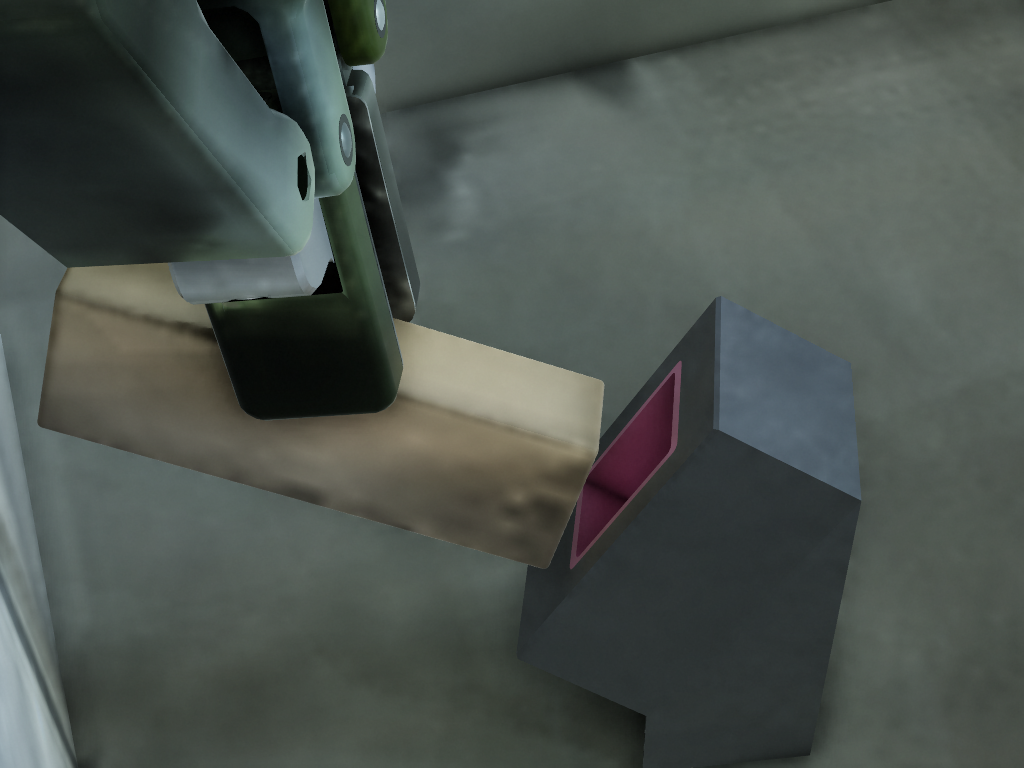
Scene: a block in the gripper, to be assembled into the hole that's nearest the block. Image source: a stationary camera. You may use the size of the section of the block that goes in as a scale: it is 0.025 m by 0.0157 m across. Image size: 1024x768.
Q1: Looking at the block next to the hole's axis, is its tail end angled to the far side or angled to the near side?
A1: Far side

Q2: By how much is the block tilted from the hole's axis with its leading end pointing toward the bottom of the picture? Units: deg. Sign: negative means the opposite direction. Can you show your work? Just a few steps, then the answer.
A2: Leading end at [576, 476]
50 mm back along its center line: [234, 381]
If it were straight, that would be at [258, 324]
The difference has a component of 63.4 px toward the bottom of the picture
At about 7.29 px/mm, that's 63.4 / 7.29 = 8.7 mm
Its tail end leans asin(8.7 / 50) = 10° that way, so its leading end points toward the top of the picture
Final answer: -10

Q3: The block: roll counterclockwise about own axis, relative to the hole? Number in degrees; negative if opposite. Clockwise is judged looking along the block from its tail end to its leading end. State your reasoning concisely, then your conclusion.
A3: Across its leading end, its midline runs from [551, 535] to [603, 413]
Matched to the hole, that would run from [551, 534] to [603, 414]
So it's rolled about 1° counterclockwise
Final answer: 1

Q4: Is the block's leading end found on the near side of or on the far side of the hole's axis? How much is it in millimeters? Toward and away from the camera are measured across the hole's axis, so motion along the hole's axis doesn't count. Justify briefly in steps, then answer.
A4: Leading end at [576, 476], hole at [625, 465]
Gap along the axis ≈ 6.7 mm
Pushed straight in, it lands at [617, 495]
Its miss has a component of 5.6 px to the near side
Scale that way ≈ 2.22 px/mm
Offset = 5.6 / 2.22 = 2.5 mm
Final answer: Near side, 2.5 mm

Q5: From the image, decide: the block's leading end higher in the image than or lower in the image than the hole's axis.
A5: Lower

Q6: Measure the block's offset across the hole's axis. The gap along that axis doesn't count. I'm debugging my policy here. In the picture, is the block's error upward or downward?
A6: Downward

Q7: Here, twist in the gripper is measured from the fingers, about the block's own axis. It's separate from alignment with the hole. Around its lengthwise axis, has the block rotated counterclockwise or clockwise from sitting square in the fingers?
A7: Counterclockwise
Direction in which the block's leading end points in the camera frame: [0.96, 0.27, 0.10]
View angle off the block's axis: 81 degrees
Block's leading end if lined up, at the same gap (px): [585, 446]
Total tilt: 13 degrees
